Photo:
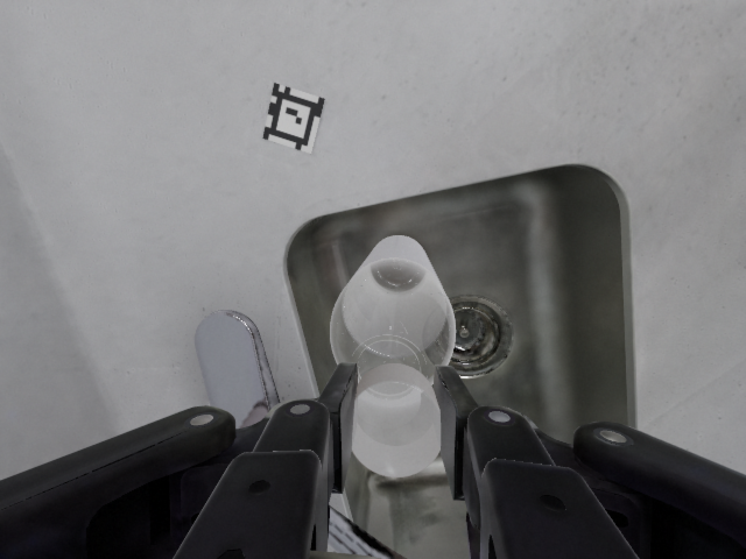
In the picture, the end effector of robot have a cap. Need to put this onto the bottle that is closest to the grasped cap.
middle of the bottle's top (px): [387, 373]
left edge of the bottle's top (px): [348, 369]
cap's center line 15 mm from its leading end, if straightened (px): [393, 434]
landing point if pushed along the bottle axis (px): [395, 373]
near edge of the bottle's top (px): [390, 336]
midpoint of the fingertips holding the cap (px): [394, 390]
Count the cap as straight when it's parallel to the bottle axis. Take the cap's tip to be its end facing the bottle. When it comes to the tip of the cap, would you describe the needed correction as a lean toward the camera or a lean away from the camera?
Toward
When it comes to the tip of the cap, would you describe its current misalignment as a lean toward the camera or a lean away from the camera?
Away
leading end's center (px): [394, 404]
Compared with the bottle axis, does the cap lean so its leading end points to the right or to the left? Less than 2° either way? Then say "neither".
neither
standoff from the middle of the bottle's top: 21.0 mm
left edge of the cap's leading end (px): [352, 400]
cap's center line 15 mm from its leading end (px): [394, 425]
